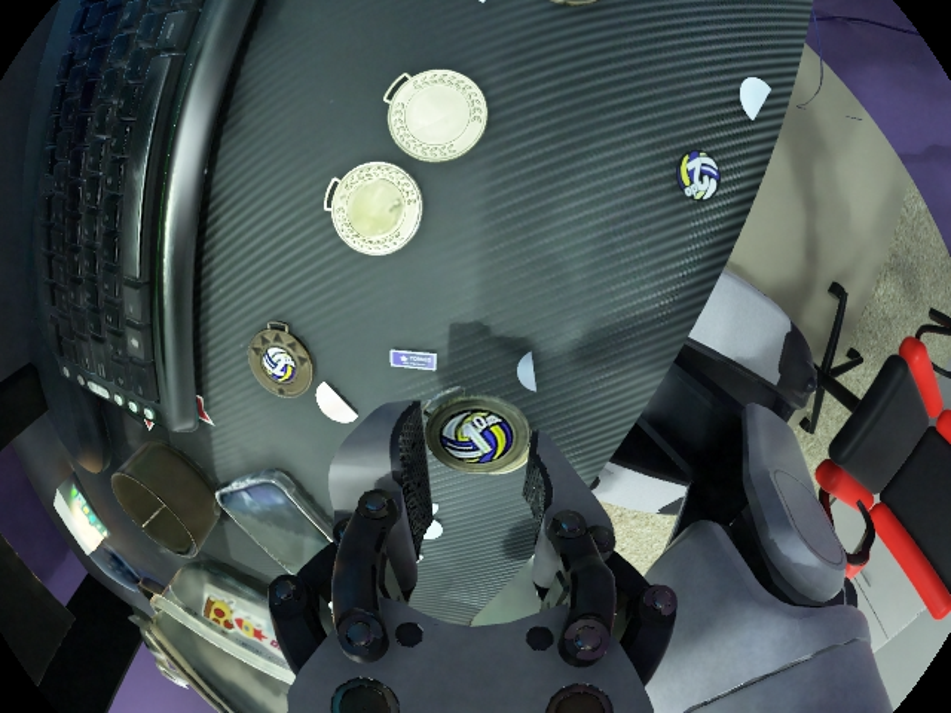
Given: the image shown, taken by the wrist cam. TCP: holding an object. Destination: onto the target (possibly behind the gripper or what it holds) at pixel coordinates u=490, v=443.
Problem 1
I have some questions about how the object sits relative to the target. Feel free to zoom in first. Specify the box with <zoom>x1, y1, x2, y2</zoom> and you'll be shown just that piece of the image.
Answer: <zoom>290, 160, 630, 500</zoom>
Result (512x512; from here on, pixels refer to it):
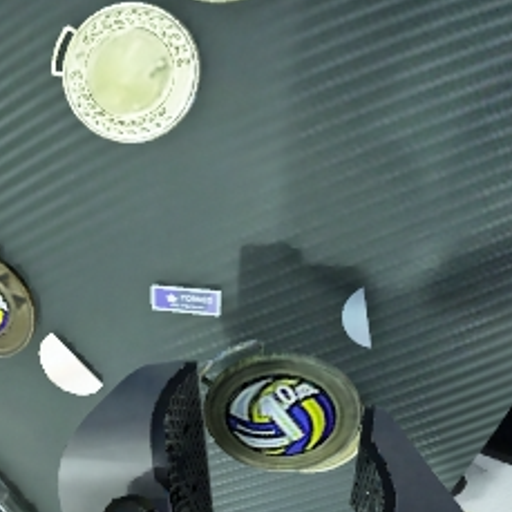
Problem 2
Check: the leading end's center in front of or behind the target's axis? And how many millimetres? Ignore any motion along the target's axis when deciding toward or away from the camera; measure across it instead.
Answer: In front, 29.5 mm
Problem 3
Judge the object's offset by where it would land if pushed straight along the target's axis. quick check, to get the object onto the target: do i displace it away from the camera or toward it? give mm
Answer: away from the camera, 29.5 mm
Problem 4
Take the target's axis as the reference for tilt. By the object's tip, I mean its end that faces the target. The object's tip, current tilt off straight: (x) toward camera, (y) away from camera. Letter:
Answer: x
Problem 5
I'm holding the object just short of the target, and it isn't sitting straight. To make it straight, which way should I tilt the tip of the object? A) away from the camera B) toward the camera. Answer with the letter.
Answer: A
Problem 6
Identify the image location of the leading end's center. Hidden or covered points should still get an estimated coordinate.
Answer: [277, 409]
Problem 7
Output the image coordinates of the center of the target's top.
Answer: [302, 426]
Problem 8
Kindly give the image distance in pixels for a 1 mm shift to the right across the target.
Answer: 3.1
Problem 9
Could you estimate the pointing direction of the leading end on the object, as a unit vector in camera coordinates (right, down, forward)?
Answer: [0.03, -0.50, 0.86]
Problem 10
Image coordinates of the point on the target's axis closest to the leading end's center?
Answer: [301, 493]
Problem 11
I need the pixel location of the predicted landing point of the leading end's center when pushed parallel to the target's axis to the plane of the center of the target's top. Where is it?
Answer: [282, 346]
